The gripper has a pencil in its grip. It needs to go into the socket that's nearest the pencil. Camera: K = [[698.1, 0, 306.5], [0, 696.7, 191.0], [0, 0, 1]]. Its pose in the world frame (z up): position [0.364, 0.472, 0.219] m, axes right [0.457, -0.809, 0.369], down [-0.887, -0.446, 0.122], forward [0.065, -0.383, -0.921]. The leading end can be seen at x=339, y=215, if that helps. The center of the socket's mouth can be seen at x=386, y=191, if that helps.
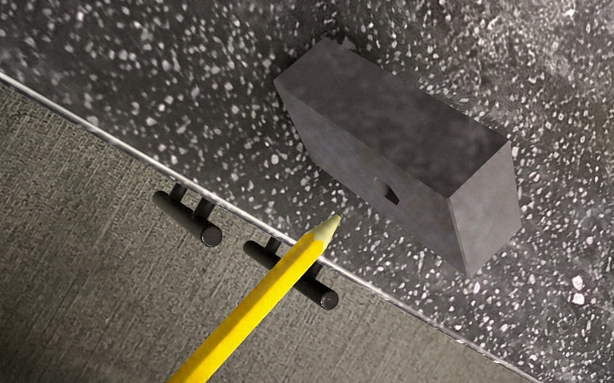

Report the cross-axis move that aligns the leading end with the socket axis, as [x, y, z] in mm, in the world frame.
[-1.4, -3.5, 1.1]
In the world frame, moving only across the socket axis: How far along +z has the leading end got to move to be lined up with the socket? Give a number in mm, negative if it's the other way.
1
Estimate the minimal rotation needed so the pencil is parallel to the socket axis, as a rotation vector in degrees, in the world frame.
[-4, -10, 0]
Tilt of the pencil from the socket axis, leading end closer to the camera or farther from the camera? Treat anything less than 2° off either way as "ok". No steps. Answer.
farther
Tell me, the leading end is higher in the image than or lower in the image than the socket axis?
higher
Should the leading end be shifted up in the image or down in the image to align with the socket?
down
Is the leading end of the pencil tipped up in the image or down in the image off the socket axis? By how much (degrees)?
4° up
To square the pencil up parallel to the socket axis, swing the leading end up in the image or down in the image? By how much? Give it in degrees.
4° down
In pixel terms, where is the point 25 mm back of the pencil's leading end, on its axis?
x=279, y=280
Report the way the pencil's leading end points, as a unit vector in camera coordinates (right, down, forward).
[0.64, -0.67, 0.37]
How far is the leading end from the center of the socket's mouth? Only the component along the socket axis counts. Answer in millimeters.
15 mm
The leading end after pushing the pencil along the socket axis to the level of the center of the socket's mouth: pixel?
x=377, y=180
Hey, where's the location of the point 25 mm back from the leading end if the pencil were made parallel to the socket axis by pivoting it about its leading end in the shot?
x=272, y=277
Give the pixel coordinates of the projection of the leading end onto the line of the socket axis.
x=348, y=226
